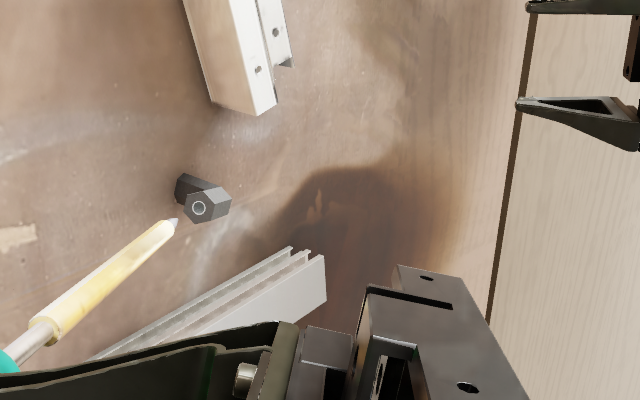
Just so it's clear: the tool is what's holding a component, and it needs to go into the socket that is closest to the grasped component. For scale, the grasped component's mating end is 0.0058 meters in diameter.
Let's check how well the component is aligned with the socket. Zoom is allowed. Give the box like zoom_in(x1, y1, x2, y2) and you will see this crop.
zoom_in(130, 160, 230, 260)
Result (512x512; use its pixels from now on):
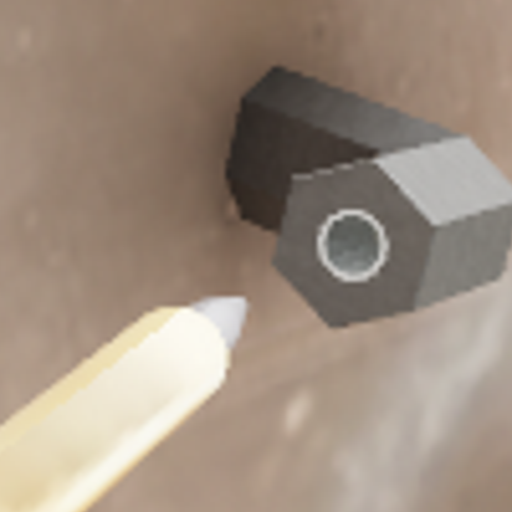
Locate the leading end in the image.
(237, 306)
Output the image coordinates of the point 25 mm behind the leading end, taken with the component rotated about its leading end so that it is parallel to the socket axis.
(132, 340)
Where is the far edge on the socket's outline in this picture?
(325, 253)
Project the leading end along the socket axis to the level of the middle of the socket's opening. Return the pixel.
(369, 263)
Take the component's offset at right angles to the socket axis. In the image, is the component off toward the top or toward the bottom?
Bottom
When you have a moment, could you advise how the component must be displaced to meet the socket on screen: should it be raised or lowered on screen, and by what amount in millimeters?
Raised, 2.5 mm
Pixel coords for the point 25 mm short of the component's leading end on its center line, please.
(178, 355)
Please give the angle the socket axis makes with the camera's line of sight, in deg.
22
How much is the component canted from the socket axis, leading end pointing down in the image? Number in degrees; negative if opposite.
-6
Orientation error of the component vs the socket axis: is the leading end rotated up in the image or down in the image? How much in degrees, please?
6° up
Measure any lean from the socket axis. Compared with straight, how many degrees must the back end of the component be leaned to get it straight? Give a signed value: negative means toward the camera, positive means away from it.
+9°
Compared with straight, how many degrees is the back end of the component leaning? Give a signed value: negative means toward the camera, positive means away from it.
-9°
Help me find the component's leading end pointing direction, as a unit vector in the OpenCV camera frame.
[0.01, -0.16, 0.99]
